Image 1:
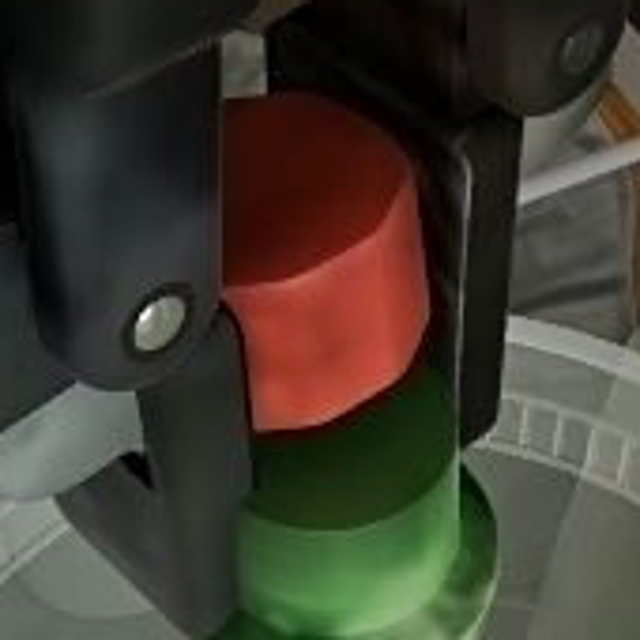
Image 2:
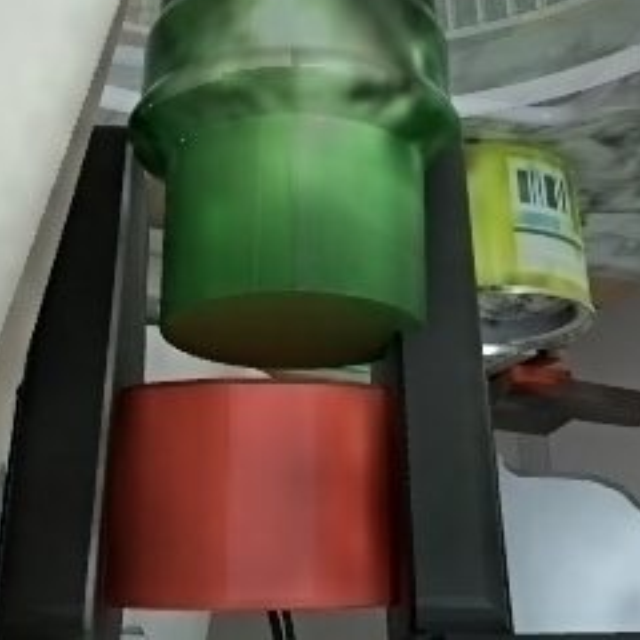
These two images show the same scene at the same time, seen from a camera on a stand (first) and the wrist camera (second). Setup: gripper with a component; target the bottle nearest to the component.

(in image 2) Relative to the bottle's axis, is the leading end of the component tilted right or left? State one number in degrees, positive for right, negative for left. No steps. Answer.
0

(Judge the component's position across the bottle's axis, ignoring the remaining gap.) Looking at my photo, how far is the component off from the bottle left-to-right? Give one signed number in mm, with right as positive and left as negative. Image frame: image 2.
-2.7 mm

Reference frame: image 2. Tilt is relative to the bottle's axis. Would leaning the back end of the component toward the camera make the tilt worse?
No

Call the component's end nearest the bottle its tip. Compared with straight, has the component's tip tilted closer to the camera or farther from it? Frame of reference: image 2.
Closer to the camera.

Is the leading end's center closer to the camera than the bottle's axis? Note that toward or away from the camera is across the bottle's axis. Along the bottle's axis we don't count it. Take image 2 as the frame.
no

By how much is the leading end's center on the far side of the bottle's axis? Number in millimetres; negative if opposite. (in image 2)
+8.5

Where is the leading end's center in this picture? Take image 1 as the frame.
(277, 329)

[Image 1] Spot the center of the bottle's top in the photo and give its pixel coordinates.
(325, 425)

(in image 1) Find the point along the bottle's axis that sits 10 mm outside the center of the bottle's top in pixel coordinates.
(322, 337)

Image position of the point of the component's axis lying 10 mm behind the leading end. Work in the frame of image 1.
(258, 229)

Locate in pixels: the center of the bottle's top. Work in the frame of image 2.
(293, 335)

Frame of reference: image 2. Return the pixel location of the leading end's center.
(257, 394)

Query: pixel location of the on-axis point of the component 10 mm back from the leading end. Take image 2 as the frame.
(254, 536)

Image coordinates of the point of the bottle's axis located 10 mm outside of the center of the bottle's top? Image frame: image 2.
(291, 480)

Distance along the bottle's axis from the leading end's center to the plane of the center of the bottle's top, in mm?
2.2 mm

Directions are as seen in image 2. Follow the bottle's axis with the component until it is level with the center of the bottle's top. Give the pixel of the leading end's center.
(258, 365)

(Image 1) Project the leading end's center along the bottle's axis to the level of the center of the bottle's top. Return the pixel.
(279, 347)

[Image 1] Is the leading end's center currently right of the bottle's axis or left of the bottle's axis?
left

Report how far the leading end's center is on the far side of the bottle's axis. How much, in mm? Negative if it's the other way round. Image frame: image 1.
+8.3

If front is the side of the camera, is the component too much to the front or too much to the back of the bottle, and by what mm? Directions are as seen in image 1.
Too much to the back, 8.3 mm.
